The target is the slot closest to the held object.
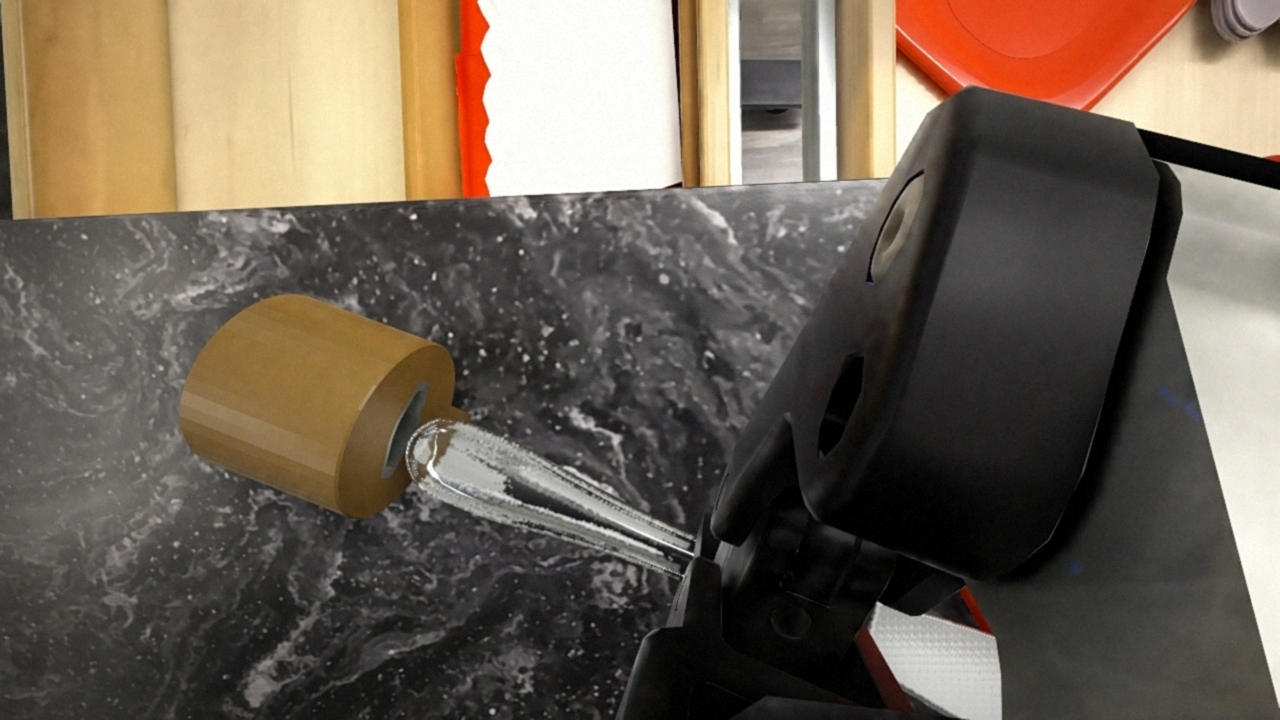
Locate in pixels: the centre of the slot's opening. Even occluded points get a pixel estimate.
(405, 429)

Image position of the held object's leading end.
(410, 441)

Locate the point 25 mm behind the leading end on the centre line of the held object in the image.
(496, 477)

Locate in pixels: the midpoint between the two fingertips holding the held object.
(732, 571)

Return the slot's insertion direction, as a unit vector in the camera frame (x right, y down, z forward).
[-0.94, -0.34, 0.07]

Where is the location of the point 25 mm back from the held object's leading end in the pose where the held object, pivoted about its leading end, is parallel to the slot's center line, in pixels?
(499, 475)

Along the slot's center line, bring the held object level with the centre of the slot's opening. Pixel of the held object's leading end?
(403, 439)

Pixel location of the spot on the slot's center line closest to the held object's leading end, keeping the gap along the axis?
(412, 431)

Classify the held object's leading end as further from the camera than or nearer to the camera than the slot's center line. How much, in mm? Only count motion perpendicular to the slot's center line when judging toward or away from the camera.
1.8 mm further

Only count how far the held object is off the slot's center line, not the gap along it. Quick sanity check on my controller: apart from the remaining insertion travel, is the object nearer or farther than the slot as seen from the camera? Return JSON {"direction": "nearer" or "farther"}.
{"direction": "farther"}

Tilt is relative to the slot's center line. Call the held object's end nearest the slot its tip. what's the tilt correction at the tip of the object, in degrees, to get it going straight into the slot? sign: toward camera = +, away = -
+5°

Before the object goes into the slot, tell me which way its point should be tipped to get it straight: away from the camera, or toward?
Toward

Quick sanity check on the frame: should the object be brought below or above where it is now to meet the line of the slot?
Above

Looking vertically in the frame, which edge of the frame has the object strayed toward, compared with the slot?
The bottom edge

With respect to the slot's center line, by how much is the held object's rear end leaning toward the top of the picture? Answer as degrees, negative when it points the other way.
-1

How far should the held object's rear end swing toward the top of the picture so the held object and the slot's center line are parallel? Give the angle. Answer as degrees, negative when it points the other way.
1
